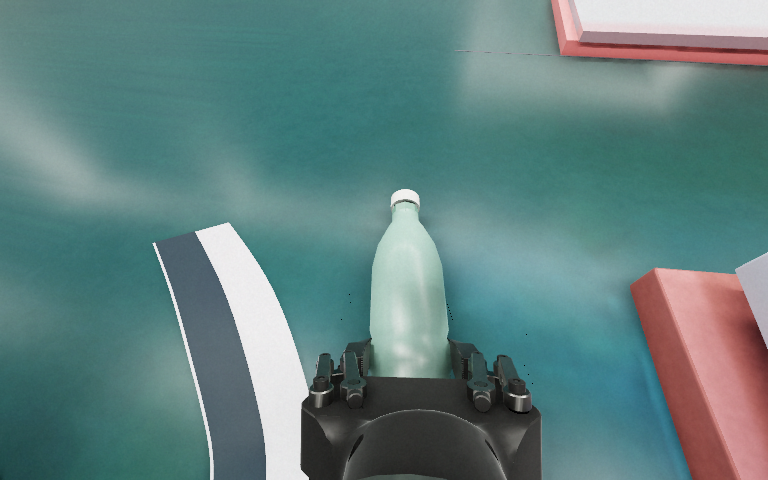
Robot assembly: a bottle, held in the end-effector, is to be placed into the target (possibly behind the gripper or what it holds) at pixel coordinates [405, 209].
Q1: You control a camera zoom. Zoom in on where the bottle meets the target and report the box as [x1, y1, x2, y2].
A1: [310, 150, 460, 300]
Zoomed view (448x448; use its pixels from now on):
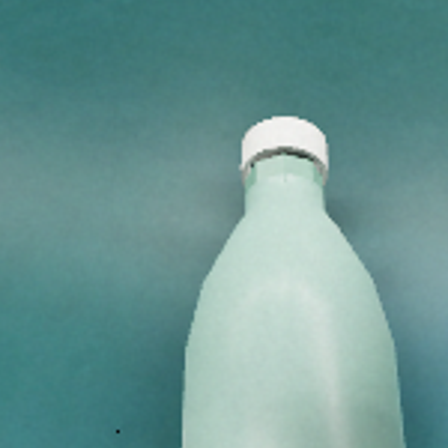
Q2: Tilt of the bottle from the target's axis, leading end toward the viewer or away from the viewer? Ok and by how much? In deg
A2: toward, 4 degrees
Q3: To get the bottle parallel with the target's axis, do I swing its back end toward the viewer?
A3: yes
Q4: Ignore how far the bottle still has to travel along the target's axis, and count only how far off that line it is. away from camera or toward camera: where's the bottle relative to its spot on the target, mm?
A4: toward camera, 15 mm
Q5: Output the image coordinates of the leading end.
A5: (283, 178)
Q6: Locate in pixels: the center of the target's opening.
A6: (284, 176)
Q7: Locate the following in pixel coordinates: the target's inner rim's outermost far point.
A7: (284, 200)
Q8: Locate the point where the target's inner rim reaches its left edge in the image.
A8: (246, 176)
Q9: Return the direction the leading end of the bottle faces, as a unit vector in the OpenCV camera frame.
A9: [0.01, -0.85, 0.52]
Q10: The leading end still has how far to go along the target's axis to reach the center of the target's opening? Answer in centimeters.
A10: 1.5 cm
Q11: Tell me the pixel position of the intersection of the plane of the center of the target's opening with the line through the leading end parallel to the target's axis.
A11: (283, 145)
